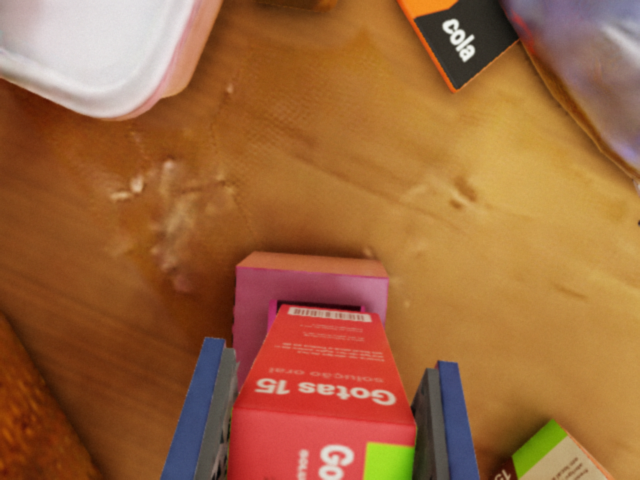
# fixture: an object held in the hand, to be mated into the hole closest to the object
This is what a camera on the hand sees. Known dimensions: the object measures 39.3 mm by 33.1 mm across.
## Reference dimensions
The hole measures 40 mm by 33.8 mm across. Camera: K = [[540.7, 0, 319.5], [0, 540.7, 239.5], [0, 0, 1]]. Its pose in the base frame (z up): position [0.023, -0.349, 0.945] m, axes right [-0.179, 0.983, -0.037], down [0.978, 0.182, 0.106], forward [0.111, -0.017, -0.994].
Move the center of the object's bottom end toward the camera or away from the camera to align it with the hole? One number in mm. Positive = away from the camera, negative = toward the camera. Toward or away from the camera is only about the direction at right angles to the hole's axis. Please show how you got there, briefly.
Leading end at (324, 365), hole at (313, 358)
Gap along the axis ≈ 7.4 mm
Pushed straight in, it lands at (325, 357)
Its miss has a component of 1.6 px toward the camera
Scale that way ≈ 2.74 px/mm
Offset = 1.6 / 2.74 = 0.6 mm
Answer: 0.6
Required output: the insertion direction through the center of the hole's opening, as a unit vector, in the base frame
[0.00, 0.00, -1.00]
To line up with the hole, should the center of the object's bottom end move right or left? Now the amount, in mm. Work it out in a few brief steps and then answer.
Leading end at (324, 365), hole at (313, 358)
Gap along the axis ≈ 7.4 mm
Pushed straight in, it lands at (325, 357)
Its miss has a component of 12.0 px right
Scale that way ≈ 2.83 px/mm
Offset = 12.0 / 2.83 = 4.2 mm
Answer: Left, 4.2 mm
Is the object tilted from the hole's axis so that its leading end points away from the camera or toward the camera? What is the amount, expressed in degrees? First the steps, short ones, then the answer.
Leading end at (324, 365)
50 mm back along its center line: (320, 429)
If it were straight, that would be at (319, 432)
The difference has a component of 2.9 px toward the camera
At about 3.85 px/mm, that's 2.9 / 3.85 = 0.8 mm
Its rear end leans asin(0.8 / 50) = 1° that way, so its leading end points away from the camera
Answer: Away, 1°
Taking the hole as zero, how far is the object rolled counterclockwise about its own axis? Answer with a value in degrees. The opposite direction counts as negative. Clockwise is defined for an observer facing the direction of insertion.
-1
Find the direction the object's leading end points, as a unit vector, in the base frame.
[0.02, 0.00, -1.00]
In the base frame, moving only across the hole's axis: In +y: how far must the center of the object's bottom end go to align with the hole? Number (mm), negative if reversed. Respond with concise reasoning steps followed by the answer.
Move right ≈ -4.2 mm, along [-0.07, 1.00, 0.00]
Move away from the camera ≈ 0.6 mm, along [1.00, 0.07, 0.00]
y: -4.2 × 1.0 + 0.6 × 0.07 = -4.2 mm
Answer: -4.2
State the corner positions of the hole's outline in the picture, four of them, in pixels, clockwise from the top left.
(269, 299), (365, 306), (356, 415), (262, 408)
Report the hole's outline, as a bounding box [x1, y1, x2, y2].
[262, 299, 365, 415]
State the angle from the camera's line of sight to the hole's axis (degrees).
19°
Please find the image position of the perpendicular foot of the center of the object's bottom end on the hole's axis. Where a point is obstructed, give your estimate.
(312, 365)
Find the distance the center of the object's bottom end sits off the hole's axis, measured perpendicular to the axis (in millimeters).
4.3 mm
